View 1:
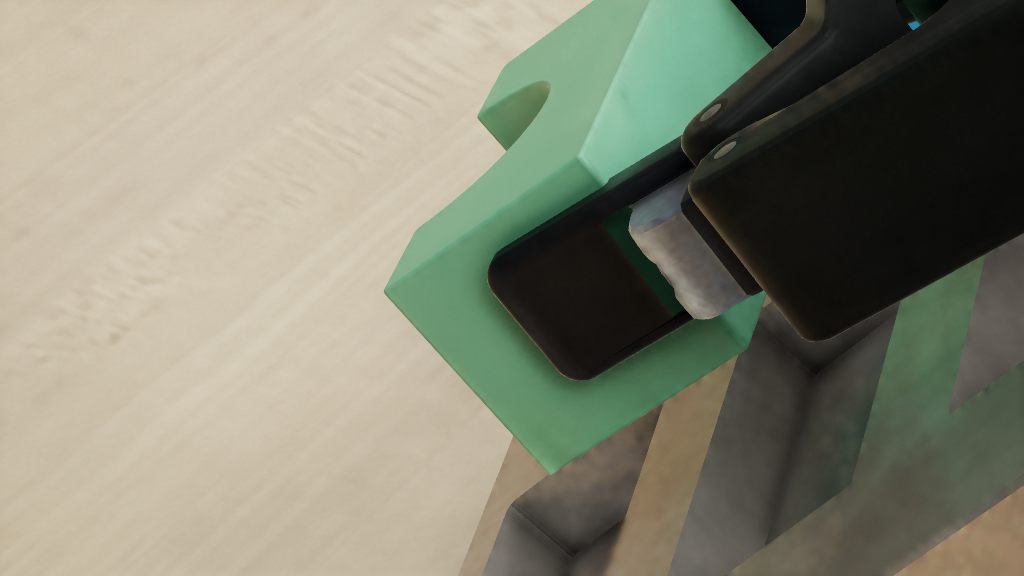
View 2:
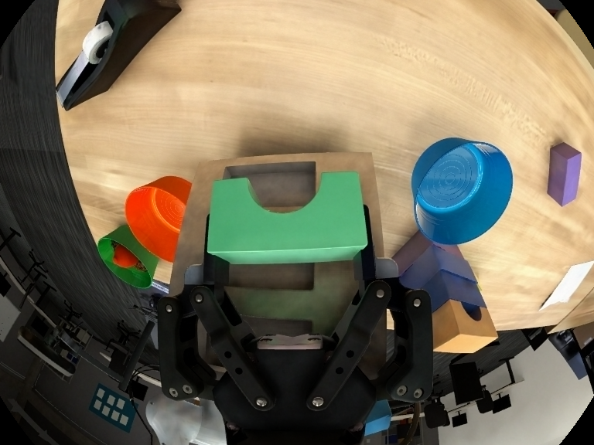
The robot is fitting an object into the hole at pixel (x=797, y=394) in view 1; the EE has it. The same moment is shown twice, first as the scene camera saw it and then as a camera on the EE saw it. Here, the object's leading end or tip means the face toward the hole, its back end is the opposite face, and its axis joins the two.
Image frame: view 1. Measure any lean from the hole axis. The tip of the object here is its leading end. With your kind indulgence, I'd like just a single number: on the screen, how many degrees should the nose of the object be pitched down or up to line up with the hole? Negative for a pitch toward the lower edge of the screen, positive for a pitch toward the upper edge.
+6°

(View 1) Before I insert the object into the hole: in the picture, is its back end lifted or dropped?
Lifted

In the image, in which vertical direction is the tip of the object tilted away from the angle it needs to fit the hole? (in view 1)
Down

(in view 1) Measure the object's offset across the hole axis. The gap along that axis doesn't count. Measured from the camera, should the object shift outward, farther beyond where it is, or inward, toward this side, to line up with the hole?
Inward

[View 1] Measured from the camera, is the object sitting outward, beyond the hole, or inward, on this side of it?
Outward

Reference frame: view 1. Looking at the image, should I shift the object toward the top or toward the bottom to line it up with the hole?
Shift it toward the bottom of the image.

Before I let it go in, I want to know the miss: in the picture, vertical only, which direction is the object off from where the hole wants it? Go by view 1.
Up
